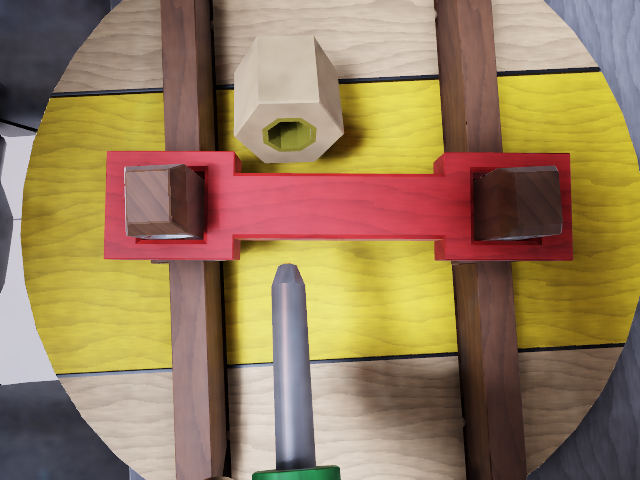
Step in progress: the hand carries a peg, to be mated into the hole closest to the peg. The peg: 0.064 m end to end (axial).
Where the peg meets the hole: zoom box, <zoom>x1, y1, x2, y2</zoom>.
<zoom>130, 70, 510, 450</zoom>
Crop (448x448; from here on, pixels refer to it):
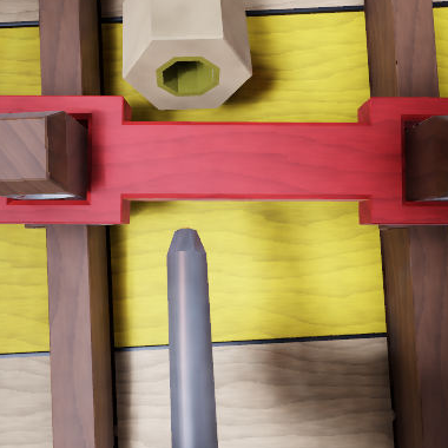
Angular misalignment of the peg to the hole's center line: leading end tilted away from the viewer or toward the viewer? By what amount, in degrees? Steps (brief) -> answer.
If it were straight, the peg would be seen about 68° from end-on
It's seen about 69° from end-on
Its tail end leans 69 - 68 = 1° away from the viewer, so its leading end points toward the viewer
=> Toward, 1 degree
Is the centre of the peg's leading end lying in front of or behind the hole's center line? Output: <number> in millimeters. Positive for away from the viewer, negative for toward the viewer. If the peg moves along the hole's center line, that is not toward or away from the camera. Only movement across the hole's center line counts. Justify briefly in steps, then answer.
Leading end at (185, 231), hole at (188, 77)
Gap along the axis ≈ 36.3 mm
Pushed straight in, it lands at (178, 68)
Its miss has a component of 9.0 px toward the viewer
Scale that way ≈ 3.01 px/mm
Offset = 9.0 / 3.01 = 3.0 mm
=> -3.0
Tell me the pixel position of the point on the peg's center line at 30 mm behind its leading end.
(193, 409)
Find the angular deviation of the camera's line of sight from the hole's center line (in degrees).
52 degrees
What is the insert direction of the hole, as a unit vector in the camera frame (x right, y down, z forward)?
[-0.07, -0.91, 0.42]
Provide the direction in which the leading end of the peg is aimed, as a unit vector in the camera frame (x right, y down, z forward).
[-0.07, -0.91, 0.41]
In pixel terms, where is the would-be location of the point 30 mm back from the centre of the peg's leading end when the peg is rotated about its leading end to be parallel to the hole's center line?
(193, 409)
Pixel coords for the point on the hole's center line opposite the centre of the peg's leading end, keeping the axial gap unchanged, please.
(196, 236)
